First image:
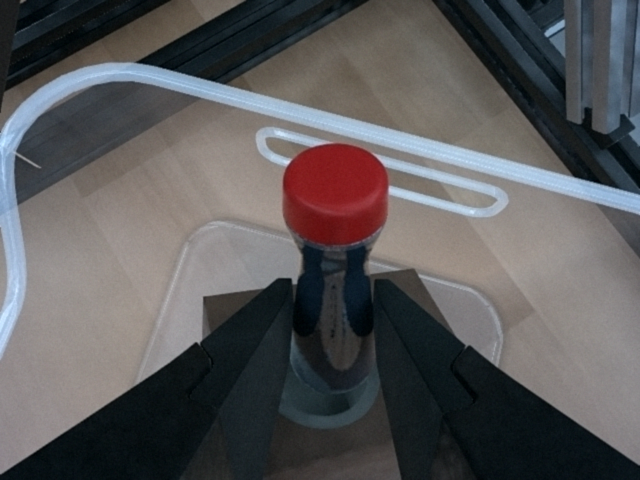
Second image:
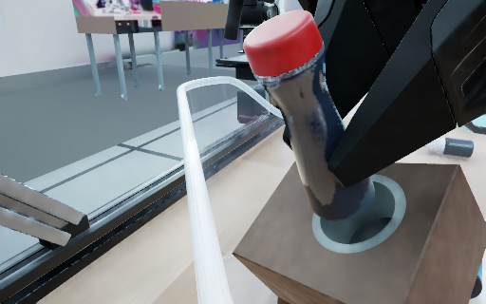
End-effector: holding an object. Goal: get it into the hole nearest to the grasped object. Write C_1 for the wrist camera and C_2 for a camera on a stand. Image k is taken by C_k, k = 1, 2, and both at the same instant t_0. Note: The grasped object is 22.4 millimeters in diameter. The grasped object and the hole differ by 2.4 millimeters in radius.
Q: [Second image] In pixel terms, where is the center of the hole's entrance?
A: [355, 210]

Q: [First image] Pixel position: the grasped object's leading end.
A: [332, 354]

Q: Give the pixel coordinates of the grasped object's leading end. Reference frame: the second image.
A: [341, 195]

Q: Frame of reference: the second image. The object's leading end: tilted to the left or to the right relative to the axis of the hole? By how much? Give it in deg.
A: Left, 10°

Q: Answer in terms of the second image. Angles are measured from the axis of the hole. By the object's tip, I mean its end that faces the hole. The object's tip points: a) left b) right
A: a

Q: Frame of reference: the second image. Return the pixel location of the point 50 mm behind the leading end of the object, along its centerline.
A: [293, 73]

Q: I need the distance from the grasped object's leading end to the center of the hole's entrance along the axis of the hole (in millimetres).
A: 7.0 mm

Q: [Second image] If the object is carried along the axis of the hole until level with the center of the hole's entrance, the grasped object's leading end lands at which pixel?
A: [350, 208]

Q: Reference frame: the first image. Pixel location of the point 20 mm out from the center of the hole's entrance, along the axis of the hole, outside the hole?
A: [333, 323]

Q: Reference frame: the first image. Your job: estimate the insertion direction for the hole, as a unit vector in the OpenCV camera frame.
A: [-0.17, 0.73, 0.66]

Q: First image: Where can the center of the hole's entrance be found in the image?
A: [319, 368]

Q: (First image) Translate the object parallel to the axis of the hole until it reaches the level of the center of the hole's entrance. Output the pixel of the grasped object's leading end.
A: [327, 369]

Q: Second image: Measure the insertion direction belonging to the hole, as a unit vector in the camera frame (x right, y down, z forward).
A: [0.59, 0.69, 0.42]

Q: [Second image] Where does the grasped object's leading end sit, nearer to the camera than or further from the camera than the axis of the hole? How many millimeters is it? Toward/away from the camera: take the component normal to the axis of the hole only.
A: Further, 2.2 mm

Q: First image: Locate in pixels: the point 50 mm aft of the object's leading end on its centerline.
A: [334, 225]

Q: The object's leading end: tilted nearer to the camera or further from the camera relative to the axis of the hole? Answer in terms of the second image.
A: Further

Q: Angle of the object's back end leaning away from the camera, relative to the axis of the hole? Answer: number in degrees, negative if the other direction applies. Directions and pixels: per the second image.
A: -8

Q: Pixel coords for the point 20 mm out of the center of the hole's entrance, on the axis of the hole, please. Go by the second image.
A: [327, 172]
